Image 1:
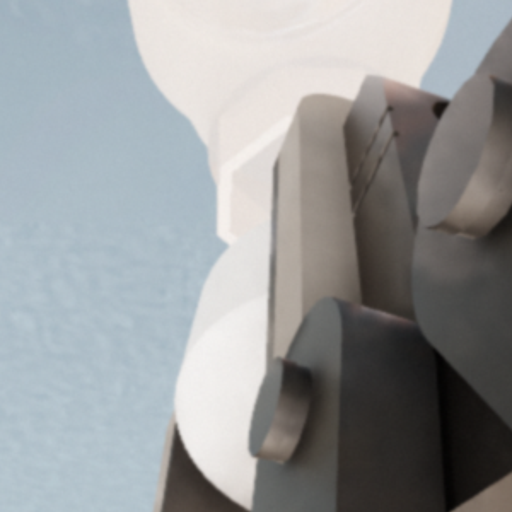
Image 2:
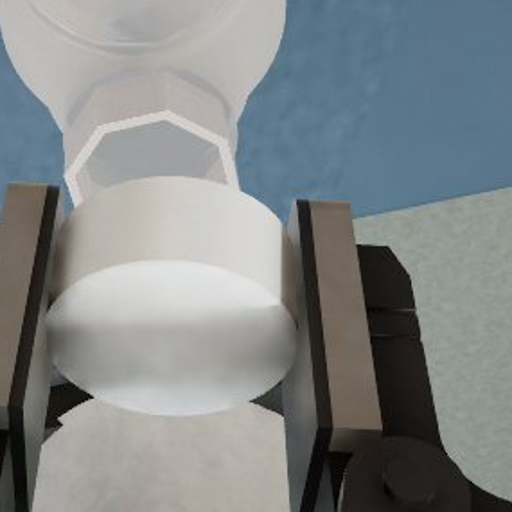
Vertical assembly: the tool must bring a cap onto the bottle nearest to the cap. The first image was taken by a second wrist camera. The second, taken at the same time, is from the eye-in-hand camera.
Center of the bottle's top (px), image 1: (319, 204)
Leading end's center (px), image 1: (345, 333)
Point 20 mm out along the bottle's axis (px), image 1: (338, 326)
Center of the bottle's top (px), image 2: (152, 185)
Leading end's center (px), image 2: (173, 260)
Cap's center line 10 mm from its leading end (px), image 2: (170, 323)
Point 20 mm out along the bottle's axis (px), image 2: (158, 277)
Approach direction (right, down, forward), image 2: [-0.01, -0.57, 0.82]
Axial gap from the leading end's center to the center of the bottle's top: 18.7 mm
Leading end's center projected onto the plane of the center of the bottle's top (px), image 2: (166, 175)
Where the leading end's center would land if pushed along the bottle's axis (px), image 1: (327, 220)
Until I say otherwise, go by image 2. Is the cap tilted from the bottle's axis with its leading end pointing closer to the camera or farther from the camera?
Closer
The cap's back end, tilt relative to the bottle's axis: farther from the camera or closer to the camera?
Farther
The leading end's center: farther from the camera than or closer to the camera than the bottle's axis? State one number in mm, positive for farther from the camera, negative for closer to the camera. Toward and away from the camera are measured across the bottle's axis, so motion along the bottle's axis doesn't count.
-1.6
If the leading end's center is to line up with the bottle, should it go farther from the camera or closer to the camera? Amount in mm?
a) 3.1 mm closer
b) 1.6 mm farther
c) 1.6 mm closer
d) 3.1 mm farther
b
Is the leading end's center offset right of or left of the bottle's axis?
Right
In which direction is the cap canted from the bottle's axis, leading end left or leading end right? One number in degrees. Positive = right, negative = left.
5
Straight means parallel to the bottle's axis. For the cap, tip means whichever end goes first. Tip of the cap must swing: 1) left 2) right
1
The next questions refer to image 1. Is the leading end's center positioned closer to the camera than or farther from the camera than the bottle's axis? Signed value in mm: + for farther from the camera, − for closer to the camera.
2.5
